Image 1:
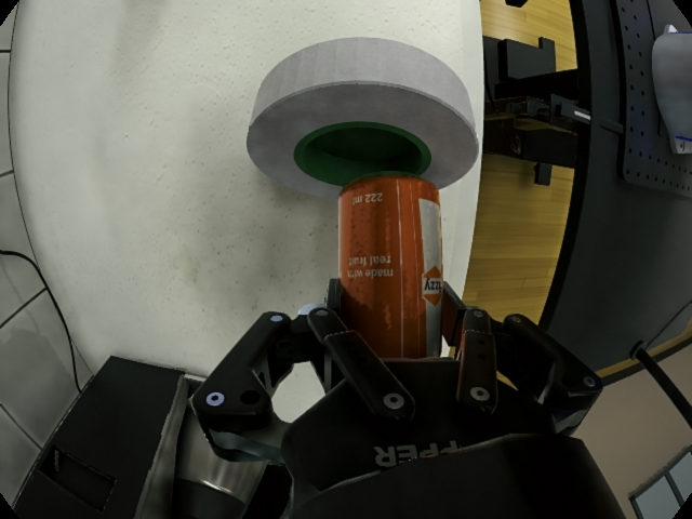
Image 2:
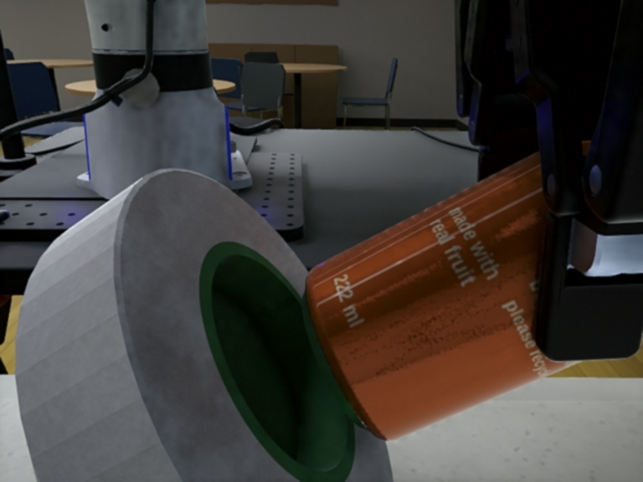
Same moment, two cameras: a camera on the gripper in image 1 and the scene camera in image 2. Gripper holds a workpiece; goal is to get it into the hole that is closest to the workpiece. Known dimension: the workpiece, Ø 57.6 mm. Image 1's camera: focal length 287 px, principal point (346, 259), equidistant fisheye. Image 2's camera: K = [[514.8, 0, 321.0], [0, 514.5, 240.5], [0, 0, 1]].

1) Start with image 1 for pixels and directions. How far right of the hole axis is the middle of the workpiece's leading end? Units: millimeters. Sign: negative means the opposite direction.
15
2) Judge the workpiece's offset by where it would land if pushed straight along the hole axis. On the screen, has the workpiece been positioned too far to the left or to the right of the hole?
It has been positioned too far to the right.
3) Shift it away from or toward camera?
Toward
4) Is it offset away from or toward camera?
Away
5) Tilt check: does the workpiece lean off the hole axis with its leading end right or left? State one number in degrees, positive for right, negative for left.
-2
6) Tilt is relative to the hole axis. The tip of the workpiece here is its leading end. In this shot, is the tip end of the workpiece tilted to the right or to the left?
It's tilted to the left.
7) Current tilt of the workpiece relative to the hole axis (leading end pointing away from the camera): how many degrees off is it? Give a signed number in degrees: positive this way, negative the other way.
-4
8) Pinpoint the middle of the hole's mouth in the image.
(362, 161)
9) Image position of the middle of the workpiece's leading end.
(388, 185)
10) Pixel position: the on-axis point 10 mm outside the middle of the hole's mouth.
(361, 178)
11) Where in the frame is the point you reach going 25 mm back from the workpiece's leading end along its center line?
(390, 227)
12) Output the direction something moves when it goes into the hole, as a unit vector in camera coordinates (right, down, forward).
[0.04, -0.99, 0.16]
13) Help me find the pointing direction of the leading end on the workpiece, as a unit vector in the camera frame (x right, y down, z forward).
[0.01, -1.00, 0.09]
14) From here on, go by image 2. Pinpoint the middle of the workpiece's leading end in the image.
(337, 357)
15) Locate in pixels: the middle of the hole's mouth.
(286, 354)
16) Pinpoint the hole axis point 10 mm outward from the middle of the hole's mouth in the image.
(316, 338)
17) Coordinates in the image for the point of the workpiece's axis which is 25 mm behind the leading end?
(409, 323)
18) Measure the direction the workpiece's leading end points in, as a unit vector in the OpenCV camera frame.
[-0.87, 0.45, 0.19]
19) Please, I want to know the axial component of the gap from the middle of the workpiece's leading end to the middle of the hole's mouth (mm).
5
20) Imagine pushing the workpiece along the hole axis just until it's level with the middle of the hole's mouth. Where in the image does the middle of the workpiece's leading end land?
(324, 364)
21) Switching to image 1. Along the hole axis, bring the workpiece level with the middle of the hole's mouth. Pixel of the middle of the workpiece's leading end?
(388, 178)
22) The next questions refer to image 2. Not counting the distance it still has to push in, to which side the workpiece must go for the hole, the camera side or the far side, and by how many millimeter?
To the camera side, 23 mm.
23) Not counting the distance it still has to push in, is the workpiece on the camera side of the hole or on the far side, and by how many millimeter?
On the far side, 23 mm.
